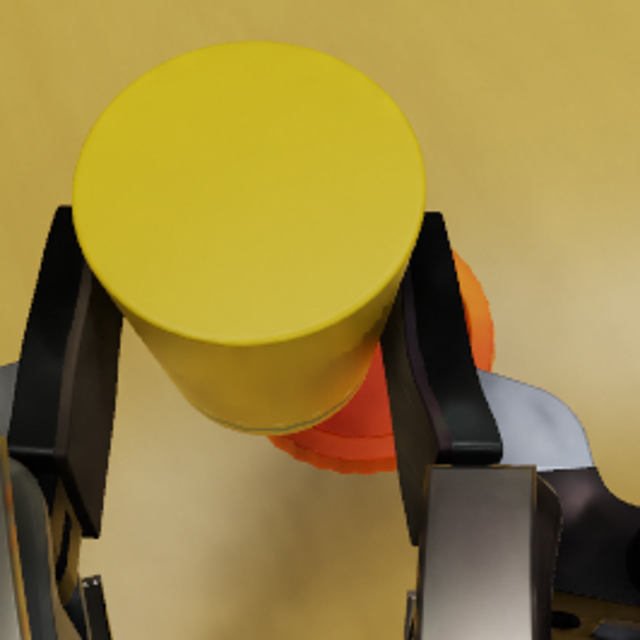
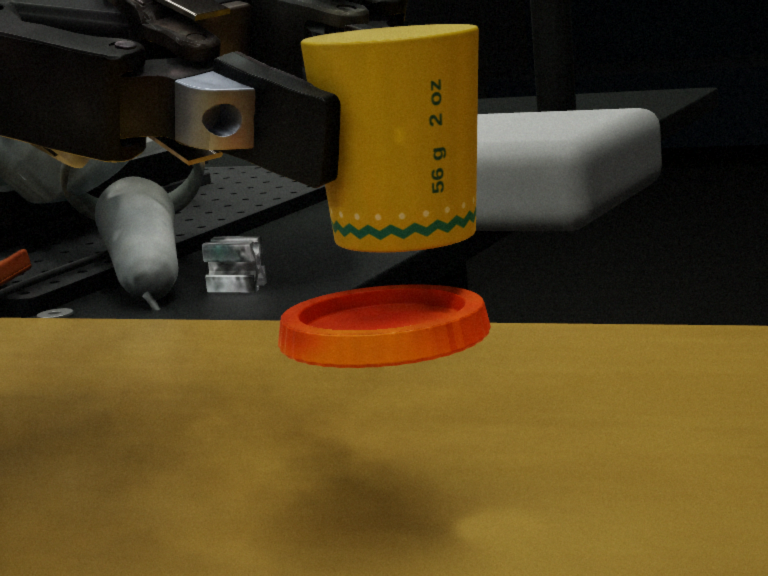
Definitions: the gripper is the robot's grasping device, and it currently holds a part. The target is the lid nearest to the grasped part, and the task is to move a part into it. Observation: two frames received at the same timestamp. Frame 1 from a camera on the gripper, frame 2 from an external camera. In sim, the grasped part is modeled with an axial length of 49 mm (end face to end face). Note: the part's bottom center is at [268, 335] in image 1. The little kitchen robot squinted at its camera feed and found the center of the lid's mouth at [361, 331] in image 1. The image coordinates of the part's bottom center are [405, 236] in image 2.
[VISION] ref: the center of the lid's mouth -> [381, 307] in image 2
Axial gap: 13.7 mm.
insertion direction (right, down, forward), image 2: [0.09, 0.97, 0.22]
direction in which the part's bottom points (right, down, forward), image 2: [0.08, 0.97, 0.25]
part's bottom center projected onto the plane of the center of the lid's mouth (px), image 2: [410, 291]
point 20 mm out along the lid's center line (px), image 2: [374, 224]

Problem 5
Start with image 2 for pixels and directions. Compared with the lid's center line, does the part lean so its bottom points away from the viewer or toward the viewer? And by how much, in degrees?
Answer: 2 degrees away

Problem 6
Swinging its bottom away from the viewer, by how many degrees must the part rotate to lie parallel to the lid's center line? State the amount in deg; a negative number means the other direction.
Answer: -2
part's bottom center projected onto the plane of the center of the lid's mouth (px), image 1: [274, 362]
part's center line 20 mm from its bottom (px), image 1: [261, 283]
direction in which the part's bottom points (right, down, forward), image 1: [-0.02, 0.59, 0.81]

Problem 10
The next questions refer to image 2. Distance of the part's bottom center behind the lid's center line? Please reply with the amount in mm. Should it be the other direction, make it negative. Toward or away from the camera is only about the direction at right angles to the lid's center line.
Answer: 15

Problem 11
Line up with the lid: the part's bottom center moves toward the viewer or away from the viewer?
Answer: toward

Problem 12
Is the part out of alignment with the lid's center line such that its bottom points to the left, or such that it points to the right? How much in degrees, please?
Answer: 0 degrees
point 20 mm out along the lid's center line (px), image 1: [363, 286]
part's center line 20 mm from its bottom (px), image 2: [398, 155]

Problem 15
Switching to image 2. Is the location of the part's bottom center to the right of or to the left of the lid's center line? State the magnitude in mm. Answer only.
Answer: 7 mm right
